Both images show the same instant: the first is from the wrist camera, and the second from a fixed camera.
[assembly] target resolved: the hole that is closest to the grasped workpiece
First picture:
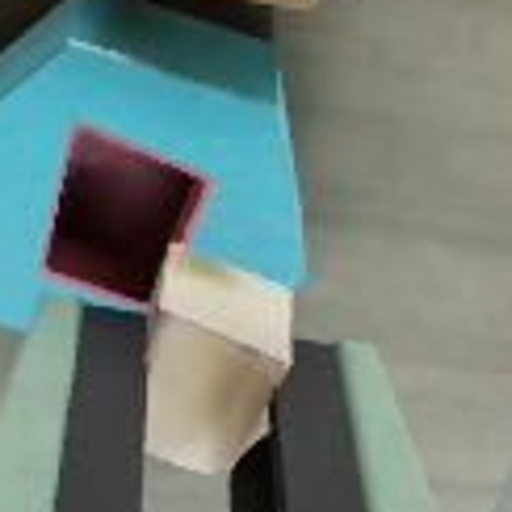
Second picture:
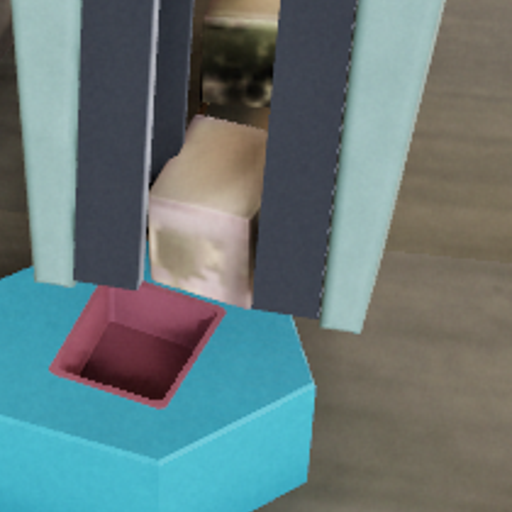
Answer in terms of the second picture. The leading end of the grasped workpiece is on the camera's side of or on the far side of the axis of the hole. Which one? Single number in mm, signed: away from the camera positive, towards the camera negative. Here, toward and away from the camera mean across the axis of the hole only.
-3.1

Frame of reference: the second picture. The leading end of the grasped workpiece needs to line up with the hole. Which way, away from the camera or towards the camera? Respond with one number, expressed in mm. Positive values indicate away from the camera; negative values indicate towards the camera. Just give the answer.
3.1

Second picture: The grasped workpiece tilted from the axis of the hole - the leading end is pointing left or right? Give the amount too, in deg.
0°

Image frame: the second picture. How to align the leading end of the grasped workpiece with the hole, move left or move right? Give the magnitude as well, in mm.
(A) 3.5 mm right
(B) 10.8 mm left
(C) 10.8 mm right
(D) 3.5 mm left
B
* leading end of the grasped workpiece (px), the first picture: [202, 325]
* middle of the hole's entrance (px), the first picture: [116, 221]
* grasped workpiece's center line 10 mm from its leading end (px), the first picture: [199, 388]
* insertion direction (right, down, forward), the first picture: [0.01, -0.69, 0.72]
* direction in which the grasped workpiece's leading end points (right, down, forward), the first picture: [0.01, -0.71, 0.70]
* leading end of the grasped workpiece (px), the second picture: [222, 249]
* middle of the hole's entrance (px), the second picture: [134, 336]
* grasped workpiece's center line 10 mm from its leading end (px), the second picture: [225, 180]
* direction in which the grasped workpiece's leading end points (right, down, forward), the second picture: [0.01, 0.76, 0.65]
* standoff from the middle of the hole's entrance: 16.2 mm
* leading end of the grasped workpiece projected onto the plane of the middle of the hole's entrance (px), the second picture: [217, 352]
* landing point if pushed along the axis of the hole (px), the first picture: [206, 241]

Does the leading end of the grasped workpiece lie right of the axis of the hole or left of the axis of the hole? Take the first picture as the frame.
right
